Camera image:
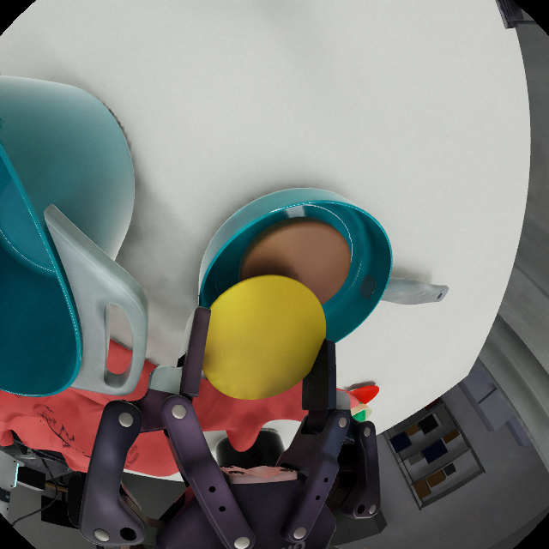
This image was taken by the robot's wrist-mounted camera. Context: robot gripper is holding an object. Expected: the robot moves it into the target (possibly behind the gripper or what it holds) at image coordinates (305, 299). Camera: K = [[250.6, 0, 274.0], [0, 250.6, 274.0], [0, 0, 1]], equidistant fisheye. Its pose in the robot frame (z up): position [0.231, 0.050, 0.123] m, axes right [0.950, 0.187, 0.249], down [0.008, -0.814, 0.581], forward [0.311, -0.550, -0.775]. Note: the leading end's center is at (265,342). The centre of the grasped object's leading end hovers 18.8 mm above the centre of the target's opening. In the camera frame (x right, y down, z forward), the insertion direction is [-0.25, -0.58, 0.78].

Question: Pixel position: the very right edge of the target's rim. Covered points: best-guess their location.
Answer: (390,263)
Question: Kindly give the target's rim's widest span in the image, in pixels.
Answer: 199
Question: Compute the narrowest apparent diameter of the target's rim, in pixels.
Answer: 143
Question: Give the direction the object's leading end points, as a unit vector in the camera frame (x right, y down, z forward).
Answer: [-0.36, -0.15, 0.92]
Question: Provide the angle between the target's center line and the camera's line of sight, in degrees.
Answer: 47.4
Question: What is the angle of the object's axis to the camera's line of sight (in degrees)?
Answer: 30.7
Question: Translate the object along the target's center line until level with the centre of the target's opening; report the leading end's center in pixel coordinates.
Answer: (257,315)
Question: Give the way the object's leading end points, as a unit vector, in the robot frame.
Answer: [-0.05, -0.45, -0.89]
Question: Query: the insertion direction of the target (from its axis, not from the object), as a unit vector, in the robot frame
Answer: [0.00, 0.00, -1.00]
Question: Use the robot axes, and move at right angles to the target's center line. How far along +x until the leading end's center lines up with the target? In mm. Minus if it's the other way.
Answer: 25.1
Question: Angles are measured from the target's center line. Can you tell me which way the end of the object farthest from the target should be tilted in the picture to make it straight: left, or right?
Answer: Left
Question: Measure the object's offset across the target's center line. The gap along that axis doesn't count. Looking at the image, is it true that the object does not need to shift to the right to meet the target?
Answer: No
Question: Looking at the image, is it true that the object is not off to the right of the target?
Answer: Yes
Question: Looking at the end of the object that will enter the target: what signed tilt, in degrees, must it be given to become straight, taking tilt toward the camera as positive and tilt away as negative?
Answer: 22.9°
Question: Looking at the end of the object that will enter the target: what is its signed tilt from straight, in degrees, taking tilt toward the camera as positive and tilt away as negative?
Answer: -22.9°
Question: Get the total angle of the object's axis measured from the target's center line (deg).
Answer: 27.1
